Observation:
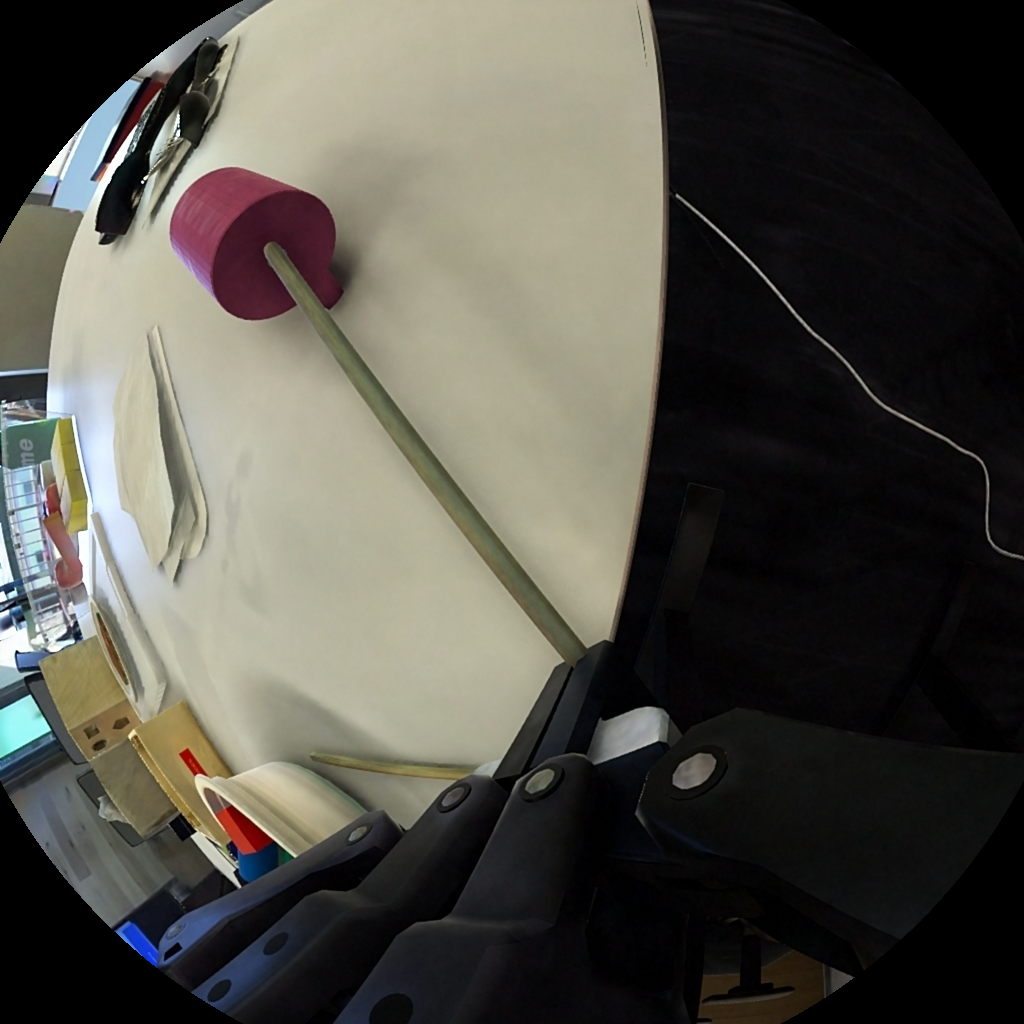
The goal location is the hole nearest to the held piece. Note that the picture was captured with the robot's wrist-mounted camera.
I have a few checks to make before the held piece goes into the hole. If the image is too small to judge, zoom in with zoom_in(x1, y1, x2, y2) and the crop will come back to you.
zoom_in(230, 200, 330, 300)
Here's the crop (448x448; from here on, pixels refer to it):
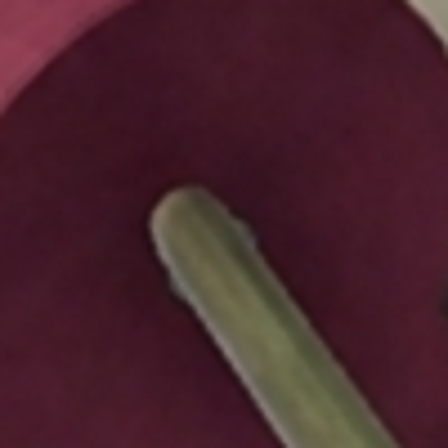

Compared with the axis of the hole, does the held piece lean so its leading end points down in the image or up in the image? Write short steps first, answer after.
Leading end at x=177, y=208
10 mm back along its center line: x=234, y=291
If it were straight, that would be at x=247, y=256
The difference has a component of 36.9 px down in the image
At about 17.85 px/mm, that's 36.9 / 17.85 = 2.1 mm
Its back end leans asin(2.1 / 10) = 12° that way, so its leading end points up in the image
So: up

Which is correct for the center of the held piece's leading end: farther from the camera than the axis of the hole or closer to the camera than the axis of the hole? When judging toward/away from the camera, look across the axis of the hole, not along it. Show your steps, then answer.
Leading end at x=177, y=208, hole at x=212, y=260
Gap along the axis ≈ 2.4 mm
Pushed straight in, it lands at x=161, y=198
Its miss has a component of 78.3 px closer to the camera
Scale that way ≈ 12.11 px/mm
Offset = 78.3 / 12.11 = 6.5 mm
So: closer

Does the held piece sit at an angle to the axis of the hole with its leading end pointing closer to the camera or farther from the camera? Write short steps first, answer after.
Leading end at x=177, y=208
10 mm back along its center line: x=234, y=291
If it were straight, that would be at x=247, y=256
The difference has a component of 13.2 px farther from the camera
At about 13.02 px/mm, that's 13.2 / 13.02 = 1.0 mm
Its back end leans asin(1.0 / 10) = 6° that way, so its leading end points closer to the camera
So: closer
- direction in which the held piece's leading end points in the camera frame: [-0.61, -0.79, -0.02]
